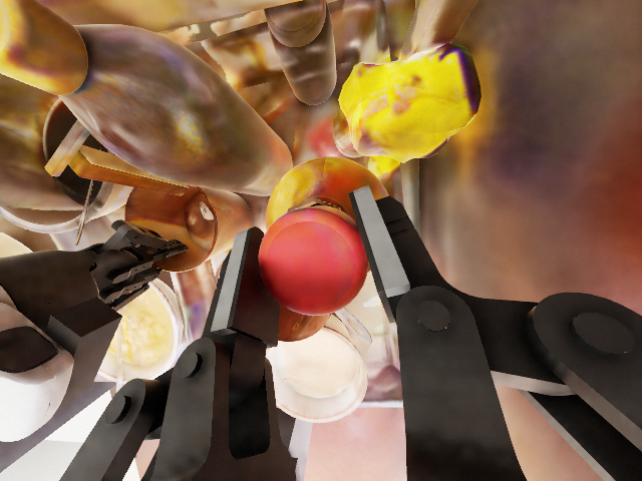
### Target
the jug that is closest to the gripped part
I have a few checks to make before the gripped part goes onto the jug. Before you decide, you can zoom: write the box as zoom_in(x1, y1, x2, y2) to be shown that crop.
zoom_in(250, 150, 410, 310)
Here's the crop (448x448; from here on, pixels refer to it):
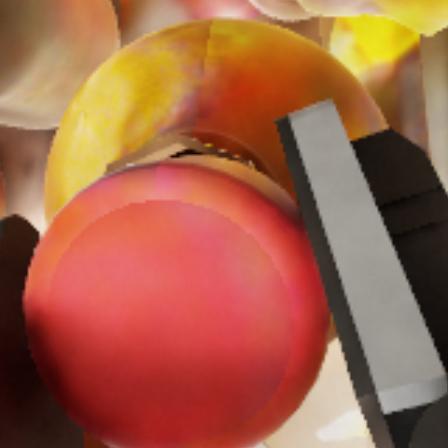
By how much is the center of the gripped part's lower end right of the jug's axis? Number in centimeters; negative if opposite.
0.37
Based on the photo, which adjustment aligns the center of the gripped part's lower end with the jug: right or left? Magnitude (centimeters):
left, 0.37 cm
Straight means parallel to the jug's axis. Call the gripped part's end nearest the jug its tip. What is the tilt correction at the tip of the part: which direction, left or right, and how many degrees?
Left, 2°
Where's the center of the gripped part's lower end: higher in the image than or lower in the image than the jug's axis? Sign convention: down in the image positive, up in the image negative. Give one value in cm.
0.61
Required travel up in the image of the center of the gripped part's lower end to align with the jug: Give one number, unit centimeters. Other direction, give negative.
0.61
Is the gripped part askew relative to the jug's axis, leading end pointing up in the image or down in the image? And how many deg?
up, 3°
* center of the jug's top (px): [178, 234]
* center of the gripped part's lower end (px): [199, 279]
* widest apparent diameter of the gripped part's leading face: 244 px
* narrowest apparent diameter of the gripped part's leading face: 233 px
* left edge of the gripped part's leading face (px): [82, 275]
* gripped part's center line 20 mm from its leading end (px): [171, 320]
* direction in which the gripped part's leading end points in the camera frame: [0.16, -0.19, 0.97]
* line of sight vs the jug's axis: 11°
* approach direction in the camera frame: [0.12, -0.15, 0.98]
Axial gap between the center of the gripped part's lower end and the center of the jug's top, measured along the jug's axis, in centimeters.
Hard to tell from nearly end-on: about 0.00 to 0.90 cm. A look from the side would help.
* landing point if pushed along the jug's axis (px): [202, 274]
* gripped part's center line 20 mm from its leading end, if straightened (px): [177, 313]
